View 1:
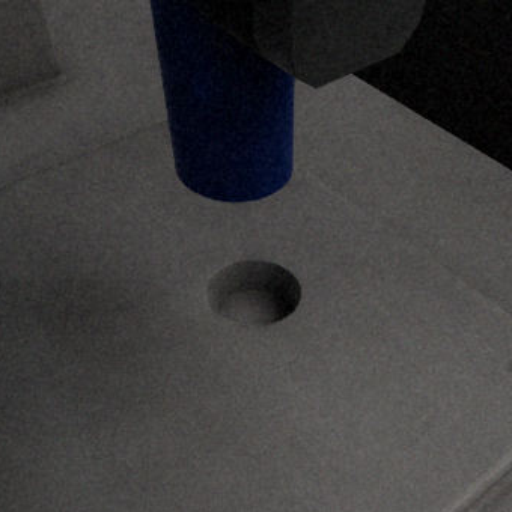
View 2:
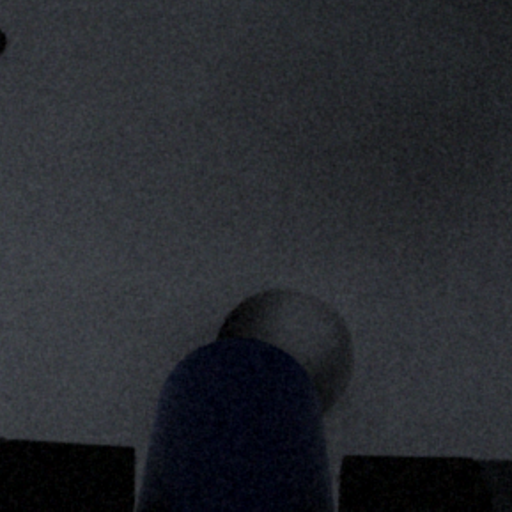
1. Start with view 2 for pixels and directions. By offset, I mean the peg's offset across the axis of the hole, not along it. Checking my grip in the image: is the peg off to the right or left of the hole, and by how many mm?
Left, 5.2 mm

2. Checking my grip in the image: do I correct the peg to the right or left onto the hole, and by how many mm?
Right, 5.2 mm

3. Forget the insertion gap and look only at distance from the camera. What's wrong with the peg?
Too close to the camera.

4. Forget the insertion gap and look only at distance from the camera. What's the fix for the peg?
Move it away from the camera.

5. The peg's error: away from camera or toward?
Toward the camera.
